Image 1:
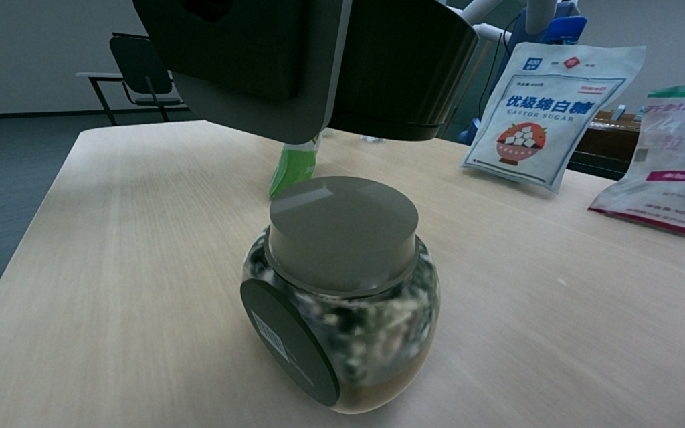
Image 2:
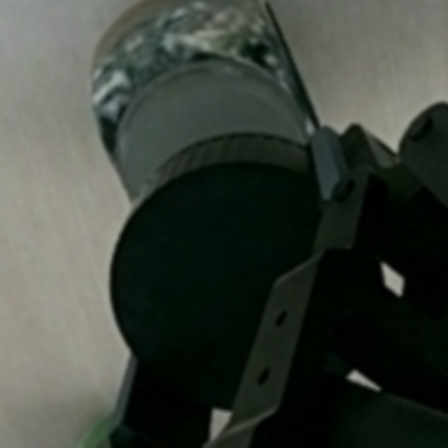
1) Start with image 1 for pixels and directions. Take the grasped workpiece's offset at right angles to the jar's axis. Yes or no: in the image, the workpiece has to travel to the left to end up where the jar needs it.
No

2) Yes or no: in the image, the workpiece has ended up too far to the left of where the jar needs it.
Yes

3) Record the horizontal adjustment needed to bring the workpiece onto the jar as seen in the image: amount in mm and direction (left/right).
6.4 mm right

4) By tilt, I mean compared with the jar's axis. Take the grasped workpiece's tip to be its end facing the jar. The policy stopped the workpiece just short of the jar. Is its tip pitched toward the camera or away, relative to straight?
Its tip is pitched away from the camera.

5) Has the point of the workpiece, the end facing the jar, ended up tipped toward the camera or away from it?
Away from it

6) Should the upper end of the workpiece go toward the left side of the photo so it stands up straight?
Yes

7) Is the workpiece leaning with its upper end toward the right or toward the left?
Its upper end is leaning toward the right.
